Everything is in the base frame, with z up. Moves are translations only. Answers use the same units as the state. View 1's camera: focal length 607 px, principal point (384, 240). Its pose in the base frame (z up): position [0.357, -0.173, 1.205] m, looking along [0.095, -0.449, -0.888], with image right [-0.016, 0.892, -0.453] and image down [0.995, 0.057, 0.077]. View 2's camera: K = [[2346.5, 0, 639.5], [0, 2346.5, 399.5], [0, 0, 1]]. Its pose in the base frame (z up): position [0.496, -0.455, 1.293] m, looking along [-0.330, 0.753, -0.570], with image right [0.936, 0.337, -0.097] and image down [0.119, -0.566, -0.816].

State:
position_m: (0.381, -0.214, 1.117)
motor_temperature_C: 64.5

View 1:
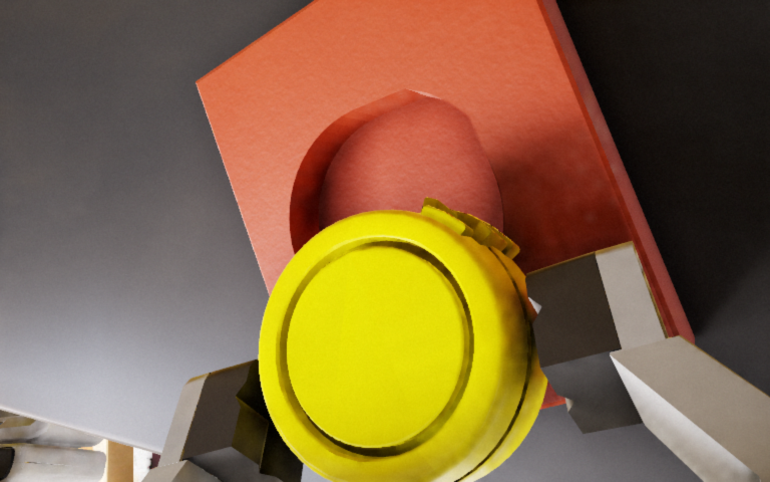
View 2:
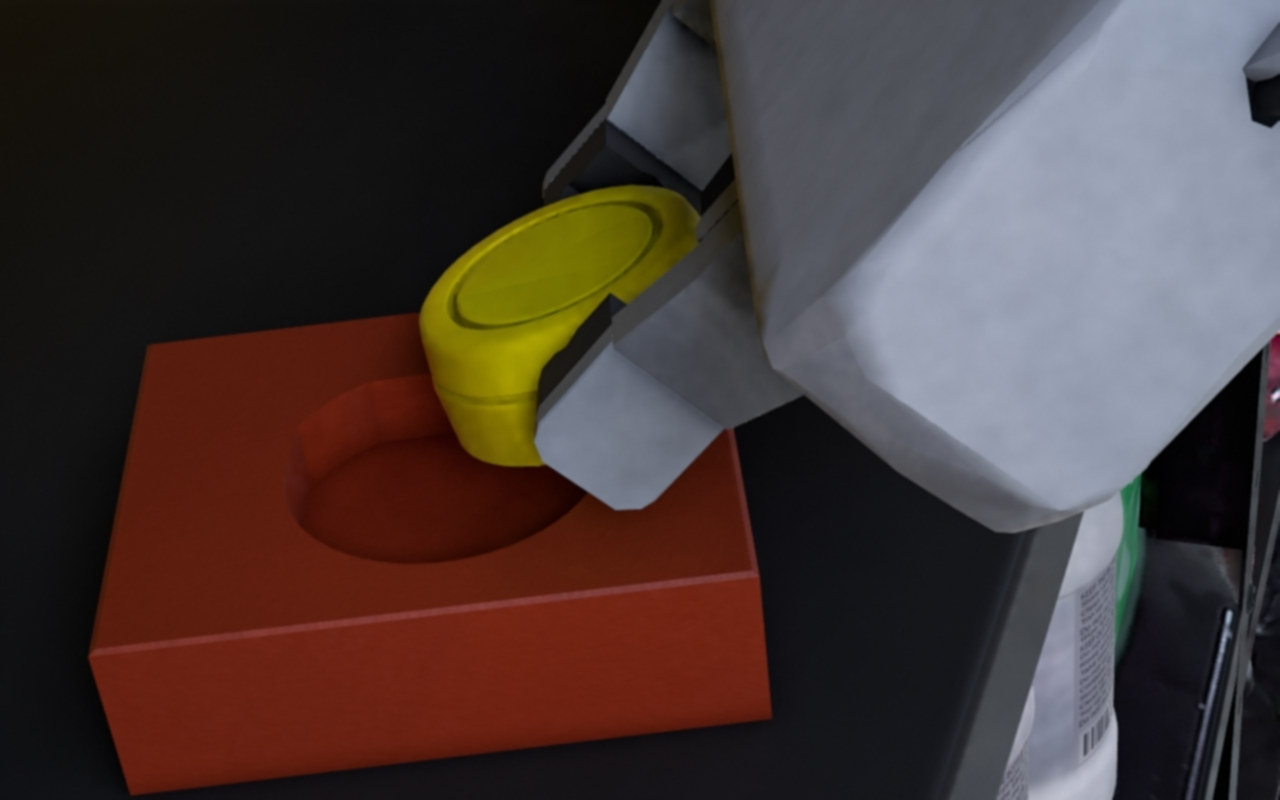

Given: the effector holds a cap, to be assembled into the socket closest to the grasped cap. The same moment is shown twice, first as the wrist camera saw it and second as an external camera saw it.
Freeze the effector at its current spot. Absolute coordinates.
(0.381, -0.214, 1.117)

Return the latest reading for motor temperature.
64.5 C

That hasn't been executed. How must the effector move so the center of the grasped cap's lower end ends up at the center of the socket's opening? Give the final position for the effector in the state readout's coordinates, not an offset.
(0.360, -0.225, 1.107)
